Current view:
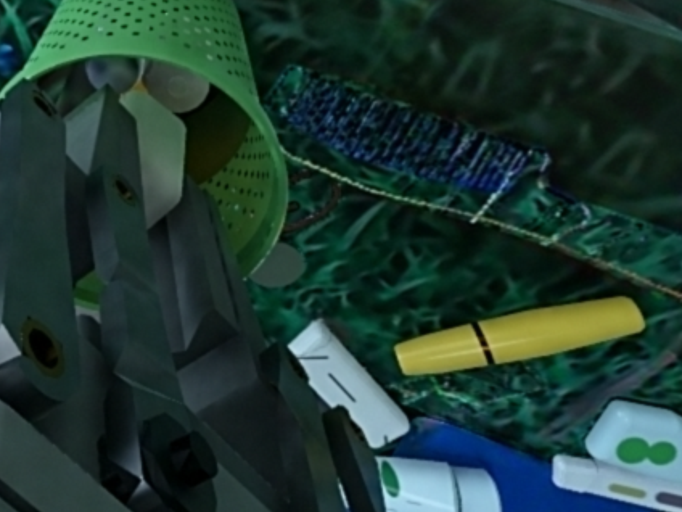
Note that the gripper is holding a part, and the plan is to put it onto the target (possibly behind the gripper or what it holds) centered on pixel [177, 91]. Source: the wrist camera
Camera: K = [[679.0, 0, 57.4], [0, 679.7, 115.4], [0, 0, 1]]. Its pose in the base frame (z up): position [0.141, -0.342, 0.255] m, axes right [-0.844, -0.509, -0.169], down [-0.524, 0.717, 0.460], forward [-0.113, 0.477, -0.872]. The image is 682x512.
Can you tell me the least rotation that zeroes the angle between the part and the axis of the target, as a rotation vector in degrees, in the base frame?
[1, -1, 0]
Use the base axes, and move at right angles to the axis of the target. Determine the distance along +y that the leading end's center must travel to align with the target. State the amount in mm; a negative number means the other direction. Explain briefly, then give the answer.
Move right ≈ 10.0 mm, along [-0.86, -0.51, 0.00]
Move farther from the camera ≈ 0.7 mm, along [-0.51, 0.86, 0.00]
y: 10.0 × -0.51 + 0.7 × 0.86 = -4.5 mm
Final answer: -4.5
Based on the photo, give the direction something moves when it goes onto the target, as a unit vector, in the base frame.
[0.00, 0.00, -1.00]
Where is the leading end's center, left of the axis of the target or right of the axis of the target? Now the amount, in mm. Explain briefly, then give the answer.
Leading end at [141, 128], target at [177, 91]
Gap along the axis ≈ 28.4 mm
Pushed straight on, it lands at [146, 87]
Its miss has a component of 31.0 px left
Scale that way ≈ 3.11 px/mm
Offset = 31.0 / 3.11 = 10.0 mm
Final answer: 10.0 mm left
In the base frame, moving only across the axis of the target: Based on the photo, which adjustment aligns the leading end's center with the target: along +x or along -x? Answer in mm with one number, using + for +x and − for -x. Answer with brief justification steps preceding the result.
Move right ≈ 10.0 mm, along [-0.86, -0.51, 0.00]
Move farther from the camera ≈ 0.7 mm, along [-0.51, 0.86, 0.00]
x: 10.0 × -0.86 + 0.7 × -0.51 = -9.0 mm
Final answer: -9.0
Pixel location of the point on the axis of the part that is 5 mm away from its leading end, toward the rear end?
[139, 137]
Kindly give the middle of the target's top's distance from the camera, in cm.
22.4 cm
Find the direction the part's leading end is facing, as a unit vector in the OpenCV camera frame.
[0.19, -0.47, 0.86]
